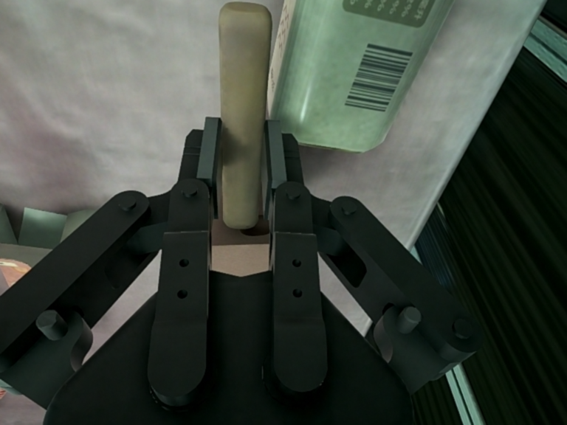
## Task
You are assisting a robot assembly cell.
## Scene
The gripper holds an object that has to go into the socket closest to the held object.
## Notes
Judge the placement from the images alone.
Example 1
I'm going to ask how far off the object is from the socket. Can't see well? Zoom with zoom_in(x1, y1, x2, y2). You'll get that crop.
zoom_in(160, 90, 340, 270)
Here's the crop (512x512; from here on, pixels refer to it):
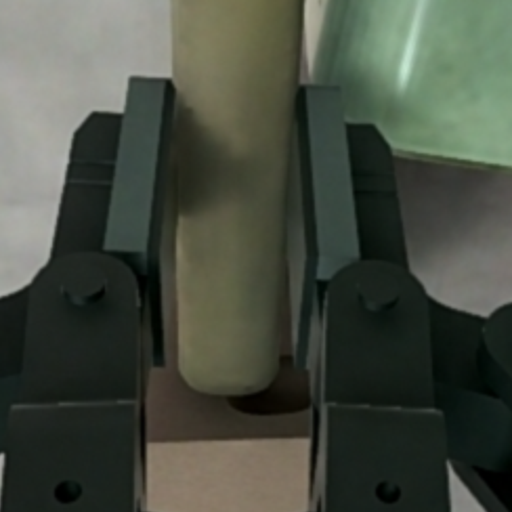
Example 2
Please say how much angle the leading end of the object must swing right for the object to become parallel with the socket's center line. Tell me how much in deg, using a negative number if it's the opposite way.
7
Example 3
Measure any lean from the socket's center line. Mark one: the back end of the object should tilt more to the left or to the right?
left
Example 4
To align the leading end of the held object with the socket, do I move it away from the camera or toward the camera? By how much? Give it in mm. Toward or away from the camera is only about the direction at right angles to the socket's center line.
Toward, 3.9 mm
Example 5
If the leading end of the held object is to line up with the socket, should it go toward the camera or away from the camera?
Toward
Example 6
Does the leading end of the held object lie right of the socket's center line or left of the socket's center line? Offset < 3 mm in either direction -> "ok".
Left
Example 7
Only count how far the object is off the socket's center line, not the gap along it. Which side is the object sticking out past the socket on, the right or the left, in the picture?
left
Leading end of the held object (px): (228, 369)
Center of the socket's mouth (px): (275, 384)
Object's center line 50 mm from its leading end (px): (234, 143)
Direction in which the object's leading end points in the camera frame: [-0.10, 0.69, 0.72]
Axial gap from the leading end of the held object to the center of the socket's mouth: 1.4 mm
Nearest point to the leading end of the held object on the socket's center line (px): (275, 379)
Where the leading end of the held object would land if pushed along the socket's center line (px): (229, 374)
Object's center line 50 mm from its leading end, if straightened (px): (193, 145)
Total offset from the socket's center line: 9.0 mm
